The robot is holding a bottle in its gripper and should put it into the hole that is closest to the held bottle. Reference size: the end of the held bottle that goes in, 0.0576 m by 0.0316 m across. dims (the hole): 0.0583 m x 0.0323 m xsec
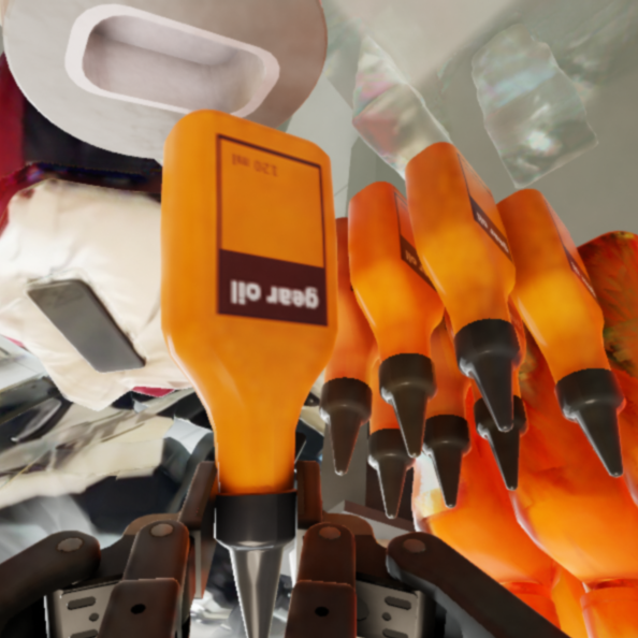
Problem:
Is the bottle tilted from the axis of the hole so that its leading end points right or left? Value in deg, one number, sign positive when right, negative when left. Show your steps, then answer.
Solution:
Leading end at x=250, y=146
50 mm back along its center line: x=252, y=283
If it were straight, that would be at x=277, y=280
The difference has a component of 25.1 px left
At about 3.04 px/mm, that's 25.1 / 3.04 = 8.3 mm
Its rear end leans asin(8.3 / 50) = 10° that way, so its leading end points right
Answer: 10
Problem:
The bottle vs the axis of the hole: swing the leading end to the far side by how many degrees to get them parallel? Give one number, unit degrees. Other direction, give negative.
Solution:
1
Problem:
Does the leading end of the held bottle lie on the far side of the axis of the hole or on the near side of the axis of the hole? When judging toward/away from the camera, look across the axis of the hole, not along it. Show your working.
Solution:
Leading end at x=250, y=146, hole at x=179, y=72
Gap along the axis ≈ 22.7 mm
Pushed straight in, it lands at x=238, y=90
Its miss has a component of 26.7 px to the far side
Scale that way ≈ 2.09 px/mm
Offset = 26.7 / 2.09 = 12.8 mm
Answer: far side
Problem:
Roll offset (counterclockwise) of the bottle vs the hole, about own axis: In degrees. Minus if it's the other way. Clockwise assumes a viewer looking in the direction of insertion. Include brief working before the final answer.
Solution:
Across its leading end, its midline runs from x=175, y=123 to x=314, y=166
Matched to the hole, that would run from x=176, y=122 to x=313, y=167
So it's rolled about 1° counterclockwise
Answer: 1
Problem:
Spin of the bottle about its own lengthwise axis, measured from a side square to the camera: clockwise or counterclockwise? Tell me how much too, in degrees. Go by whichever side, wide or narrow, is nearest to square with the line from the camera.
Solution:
27° clockwise
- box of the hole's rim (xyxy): [82, 16, 266, 114]
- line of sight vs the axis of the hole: 49°
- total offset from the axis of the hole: 22.8 mm
